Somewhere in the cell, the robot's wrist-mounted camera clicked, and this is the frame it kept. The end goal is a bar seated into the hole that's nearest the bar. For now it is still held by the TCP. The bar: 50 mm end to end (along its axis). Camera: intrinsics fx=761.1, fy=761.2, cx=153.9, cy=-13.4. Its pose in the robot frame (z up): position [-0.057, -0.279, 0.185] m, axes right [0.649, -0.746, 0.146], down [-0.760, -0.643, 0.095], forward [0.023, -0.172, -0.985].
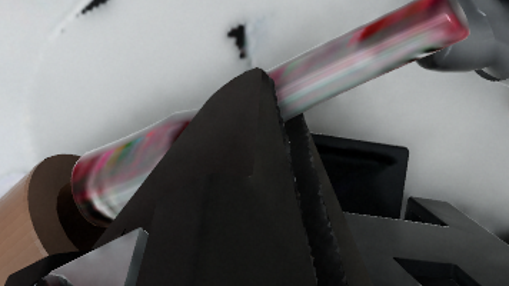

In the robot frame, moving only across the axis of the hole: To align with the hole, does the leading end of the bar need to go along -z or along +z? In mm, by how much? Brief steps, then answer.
Move down in the image ≈ 2.5 mm, along [-0.17, -0.93, 0.33]
Move farther from the camera ≈ -0.6 mm, along [0.42, -0.37, -0.83]
z: 2.5 × 0.33 + -0.6 × -0.83 = 1.3 mm
So: 1.3 mm +z
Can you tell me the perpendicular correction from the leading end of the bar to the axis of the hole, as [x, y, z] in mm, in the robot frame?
[-0.7, -2.1, 1.3]
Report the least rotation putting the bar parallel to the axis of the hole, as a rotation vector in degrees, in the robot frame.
[-5, 4, 10]
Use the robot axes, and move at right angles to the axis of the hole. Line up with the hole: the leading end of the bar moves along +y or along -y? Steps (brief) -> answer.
Move down in the image ≈ 2.5 mm, along [-0.17, -0.93, 0.33]
Move farther from the camera ≈ -0.6 mm, along [0.42, -0.37, -0.83]
y: 2.5 × -0.93 + -0.6 × -0.37 = -2.1 mm
So: -y
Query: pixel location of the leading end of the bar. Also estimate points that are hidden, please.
(92, 192)
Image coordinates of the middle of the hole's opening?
(90, 219)
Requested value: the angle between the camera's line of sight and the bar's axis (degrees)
52
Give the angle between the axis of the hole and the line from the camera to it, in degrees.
50
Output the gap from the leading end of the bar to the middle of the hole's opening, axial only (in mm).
2.3
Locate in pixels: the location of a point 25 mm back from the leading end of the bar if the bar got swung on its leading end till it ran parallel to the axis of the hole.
(226, 78)
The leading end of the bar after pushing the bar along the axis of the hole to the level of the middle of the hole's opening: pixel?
(81, 202)
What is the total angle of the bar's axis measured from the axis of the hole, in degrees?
12
